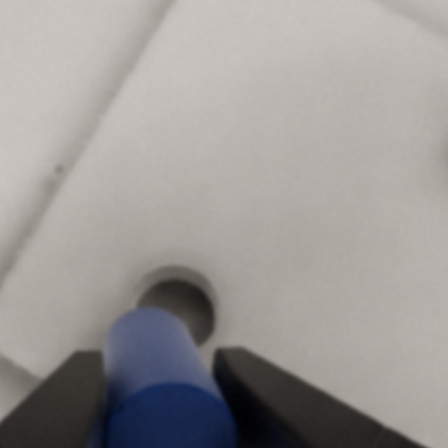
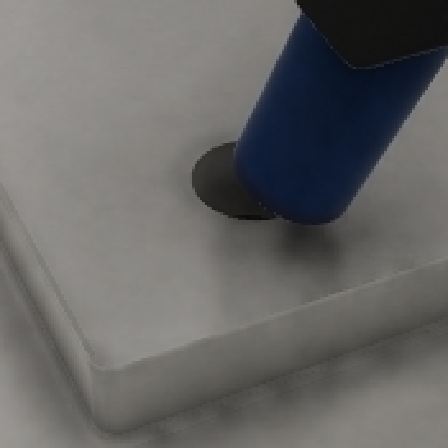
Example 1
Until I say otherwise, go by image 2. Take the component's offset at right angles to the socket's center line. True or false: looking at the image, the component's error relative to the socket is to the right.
True
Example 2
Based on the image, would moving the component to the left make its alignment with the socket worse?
No
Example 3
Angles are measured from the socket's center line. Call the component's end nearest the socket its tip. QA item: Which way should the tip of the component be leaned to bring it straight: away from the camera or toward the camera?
The tip should be leaned 6° toward the camera.
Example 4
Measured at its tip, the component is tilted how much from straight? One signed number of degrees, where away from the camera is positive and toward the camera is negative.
+6°
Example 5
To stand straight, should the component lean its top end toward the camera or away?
away
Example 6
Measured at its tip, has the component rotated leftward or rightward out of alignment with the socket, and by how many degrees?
Leftward, 19°
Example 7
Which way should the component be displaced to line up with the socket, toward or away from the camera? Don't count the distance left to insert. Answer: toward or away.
away
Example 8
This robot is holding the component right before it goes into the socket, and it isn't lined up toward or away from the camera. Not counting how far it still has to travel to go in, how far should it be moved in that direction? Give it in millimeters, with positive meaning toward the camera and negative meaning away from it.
-8 mm
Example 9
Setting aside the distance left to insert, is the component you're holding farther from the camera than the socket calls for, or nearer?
Nearer
